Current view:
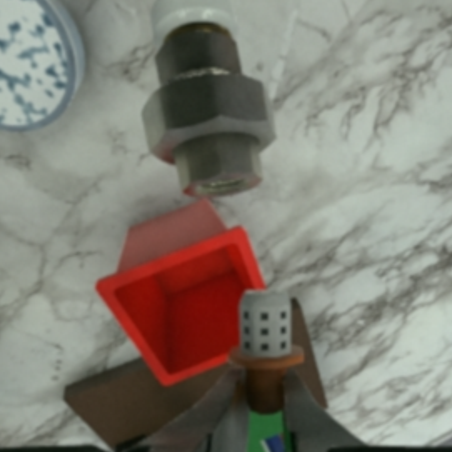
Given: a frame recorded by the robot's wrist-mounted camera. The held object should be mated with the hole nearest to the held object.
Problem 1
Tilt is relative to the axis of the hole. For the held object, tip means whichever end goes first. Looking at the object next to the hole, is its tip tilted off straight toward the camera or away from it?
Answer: Its tip is tilted off toward the camera.
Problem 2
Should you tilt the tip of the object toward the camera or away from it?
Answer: away
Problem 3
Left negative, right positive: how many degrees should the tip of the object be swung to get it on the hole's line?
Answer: -9.8°
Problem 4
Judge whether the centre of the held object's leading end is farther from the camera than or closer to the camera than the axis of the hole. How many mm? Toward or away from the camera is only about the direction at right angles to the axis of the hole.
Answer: Can't tell exactly from this view: probably between 9 mm closer and 1 mm farther. A closer look or another angle would help.
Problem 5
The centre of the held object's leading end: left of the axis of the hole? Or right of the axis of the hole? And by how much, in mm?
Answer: Right, 7 mm
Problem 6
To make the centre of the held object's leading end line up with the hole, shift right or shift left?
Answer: Left
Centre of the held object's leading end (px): [265, 291]
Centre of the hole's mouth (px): [223, 188]
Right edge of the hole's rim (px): [251, 183]
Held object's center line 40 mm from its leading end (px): [266, 403]
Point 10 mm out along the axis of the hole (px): [229, 218]
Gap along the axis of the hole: 36 mm
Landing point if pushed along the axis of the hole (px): [244, 182]
